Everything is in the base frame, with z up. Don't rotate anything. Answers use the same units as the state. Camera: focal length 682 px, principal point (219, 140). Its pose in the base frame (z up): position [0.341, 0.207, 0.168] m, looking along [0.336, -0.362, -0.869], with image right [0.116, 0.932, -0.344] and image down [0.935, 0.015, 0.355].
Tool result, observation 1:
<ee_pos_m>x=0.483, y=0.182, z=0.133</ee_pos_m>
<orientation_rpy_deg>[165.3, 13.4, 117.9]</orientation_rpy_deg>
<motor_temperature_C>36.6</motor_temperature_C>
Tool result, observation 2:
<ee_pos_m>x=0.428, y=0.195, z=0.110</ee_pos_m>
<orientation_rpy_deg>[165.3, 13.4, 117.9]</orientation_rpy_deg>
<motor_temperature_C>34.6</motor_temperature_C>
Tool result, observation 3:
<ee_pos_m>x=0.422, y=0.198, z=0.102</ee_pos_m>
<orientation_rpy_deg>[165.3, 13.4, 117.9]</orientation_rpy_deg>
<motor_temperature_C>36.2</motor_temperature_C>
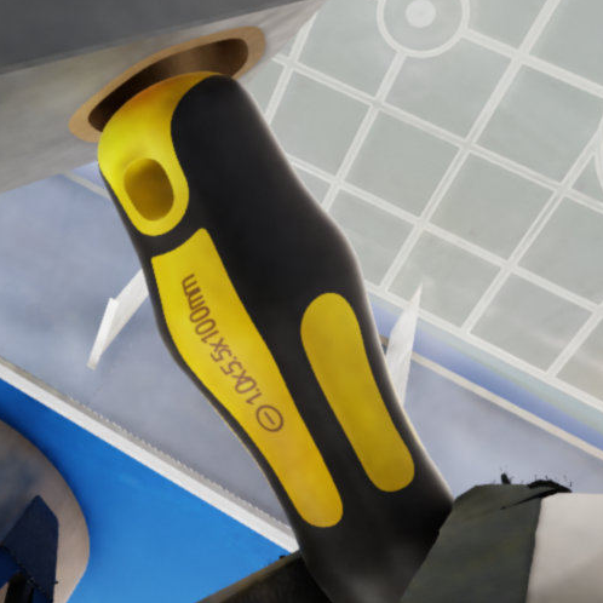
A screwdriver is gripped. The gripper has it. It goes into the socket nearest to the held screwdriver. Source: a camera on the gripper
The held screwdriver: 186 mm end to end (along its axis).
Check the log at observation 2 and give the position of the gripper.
x=0.428, y=0.195, z=0.110
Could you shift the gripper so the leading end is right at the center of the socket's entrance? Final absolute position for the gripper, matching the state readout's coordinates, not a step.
x=0.423, y=0.198, z=0.097
